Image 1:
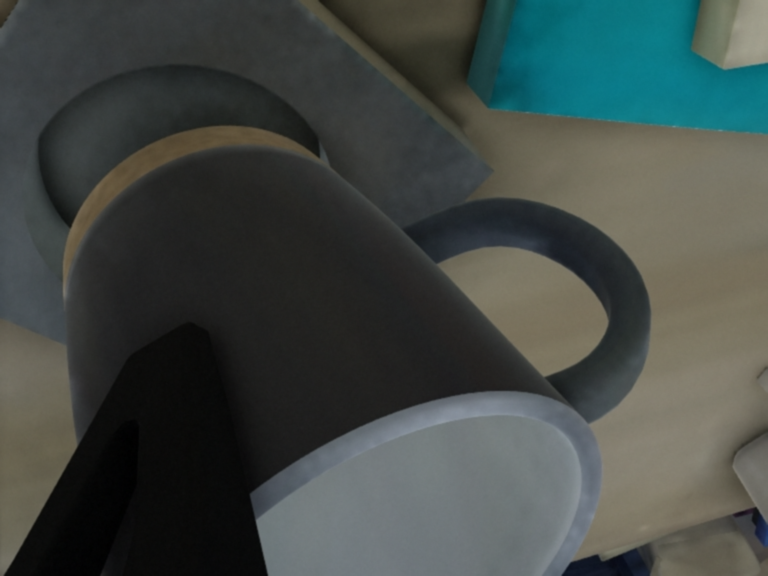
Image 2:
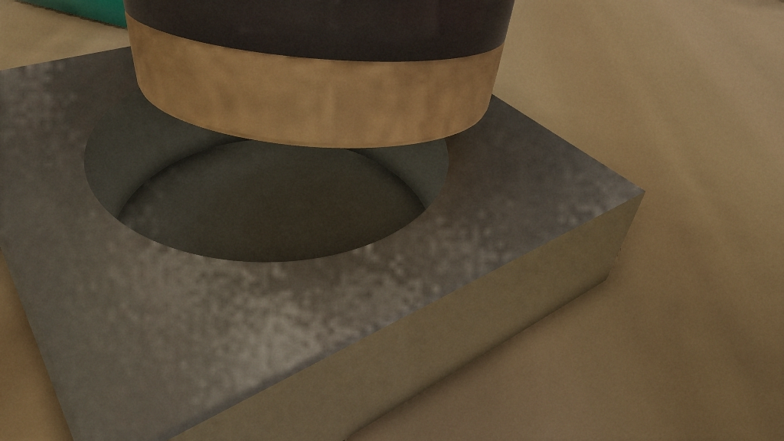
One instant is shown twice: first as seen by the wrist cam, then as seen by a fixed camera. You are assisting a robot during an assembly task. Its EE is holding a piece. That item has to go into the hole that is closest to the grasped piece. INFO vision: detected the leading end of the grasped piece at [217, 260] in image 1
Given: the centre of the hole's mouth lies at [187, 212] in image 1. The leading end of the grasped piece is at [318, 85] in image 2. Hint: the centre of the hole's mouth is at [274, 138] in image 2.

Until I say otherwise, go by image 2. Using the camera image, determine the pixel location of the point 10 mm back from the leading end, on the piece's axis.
[320, 39]
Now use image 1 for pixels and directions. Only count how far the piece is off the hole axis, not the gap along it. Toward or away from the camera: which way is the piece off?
Away from the camera
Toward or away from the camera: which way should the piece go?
Toward the camera
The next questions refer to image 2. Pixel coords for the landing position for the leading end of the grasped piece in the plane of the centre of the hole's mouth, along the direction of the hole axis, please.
[318, 131]
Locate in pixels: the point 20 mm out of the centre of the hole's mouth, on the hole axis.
[270, 55]
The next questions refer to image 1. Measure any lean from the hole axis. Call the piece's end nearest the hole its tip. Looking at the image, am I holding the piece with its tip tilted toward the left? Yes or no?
Yes
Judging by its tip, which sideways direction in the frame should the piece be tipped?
Right
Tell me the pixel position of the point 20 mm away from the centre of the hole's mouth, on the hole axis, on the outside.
[188, 254]
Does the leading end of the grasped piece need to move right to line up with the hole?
No
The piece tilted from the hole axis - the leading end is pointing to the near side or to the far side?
Far side
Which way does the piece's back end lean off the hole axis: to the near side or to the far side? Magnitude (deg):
Near side, 3°
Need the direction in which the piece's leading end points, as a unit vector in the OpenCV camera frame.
[-0.42, -0.54, 0.73]
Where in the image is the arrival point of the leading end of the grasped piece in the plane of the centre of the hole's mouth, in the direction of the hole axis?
[215, 236]
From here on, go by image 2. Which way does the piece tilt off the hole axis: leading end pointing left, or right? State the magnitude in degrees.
Left, 2°
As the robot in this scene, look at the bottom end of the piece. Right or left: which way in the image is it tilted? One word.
left
